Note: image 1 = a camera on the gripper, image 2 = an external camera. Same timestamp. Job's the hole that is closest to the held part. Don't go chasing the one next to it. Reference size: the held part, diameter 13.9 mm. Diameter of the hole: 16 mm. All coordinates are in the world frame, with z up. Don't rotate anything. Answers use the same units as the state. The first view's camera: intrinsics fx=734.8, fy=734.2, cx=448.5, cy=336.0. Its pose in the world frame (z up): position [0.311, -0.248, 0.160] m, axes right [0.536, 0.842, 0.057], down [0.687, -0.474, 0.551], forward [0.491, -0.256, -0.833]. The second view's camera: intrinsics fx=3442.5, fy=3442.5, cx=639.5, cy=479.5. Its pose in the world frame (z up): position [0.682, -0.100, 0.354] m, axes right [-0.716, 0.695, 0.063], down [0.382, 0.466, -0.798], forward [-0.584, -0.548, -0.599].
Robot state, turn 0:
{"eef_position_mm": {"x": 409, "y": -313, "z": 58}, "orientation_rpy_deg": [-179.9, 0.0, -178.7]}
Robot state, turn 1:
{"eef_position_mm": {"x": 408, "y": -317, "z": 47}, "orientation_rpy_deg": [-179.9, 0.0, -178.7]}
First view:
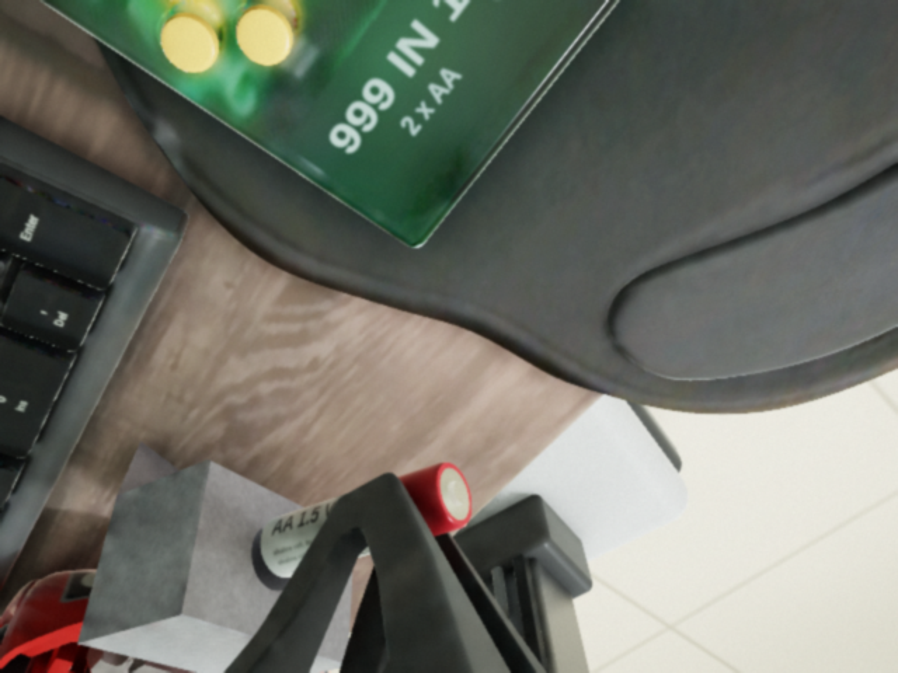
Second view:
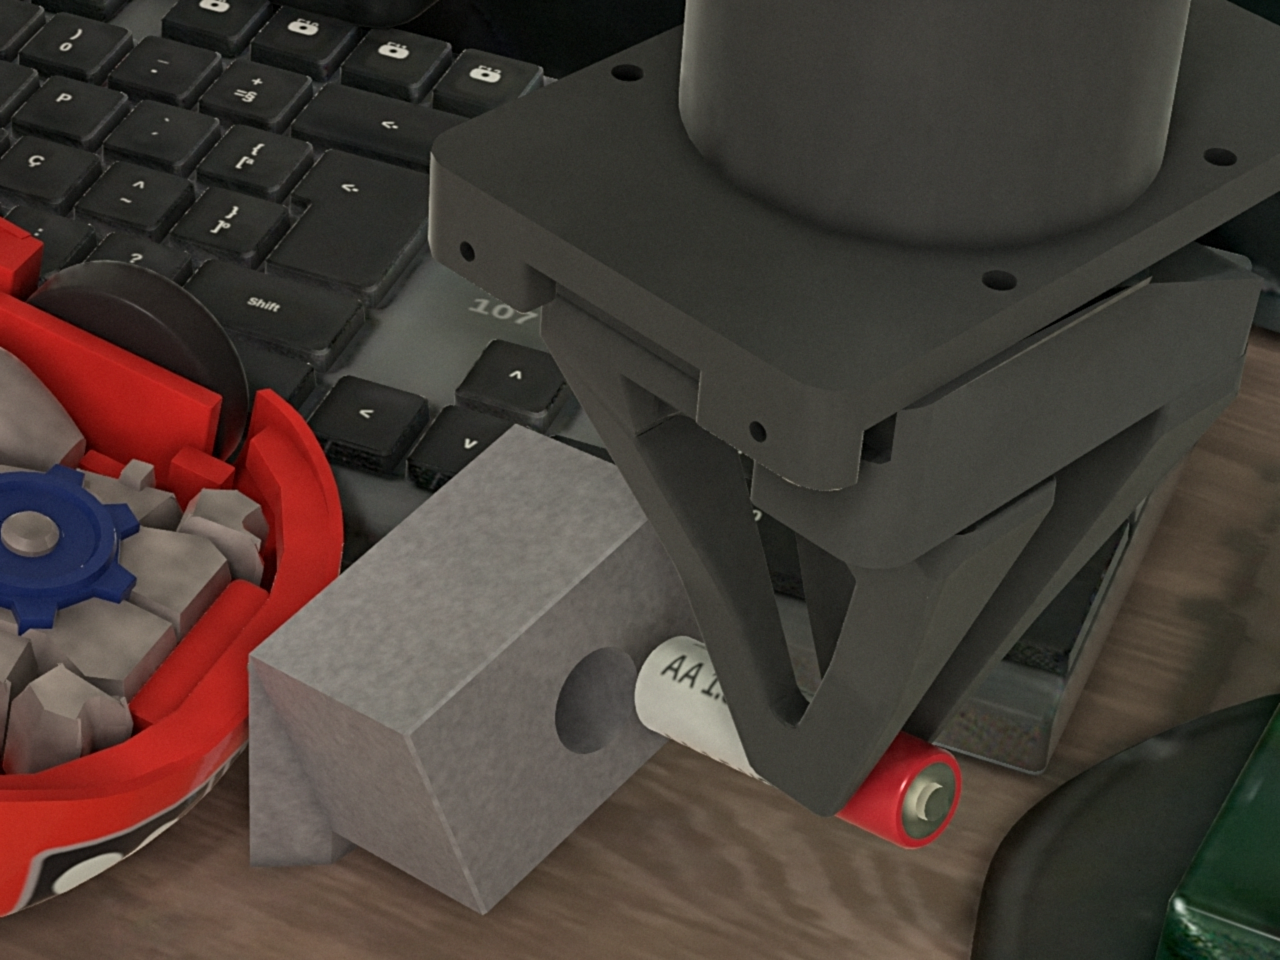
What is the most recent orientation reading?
[-179.9, 0.0, -178.7]
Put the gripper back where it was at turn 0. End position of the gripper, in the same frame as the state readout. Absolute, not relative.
{"x": 409, "y": -313, "z": 58}
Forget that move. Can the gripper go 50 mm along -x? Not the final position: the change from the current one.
{"x": -50, "y": 0, "z": 0}
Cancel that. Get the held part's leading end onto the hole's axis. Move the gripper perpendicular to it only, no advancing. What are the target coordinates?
{"x": 414, "y": -316, "z": 44}
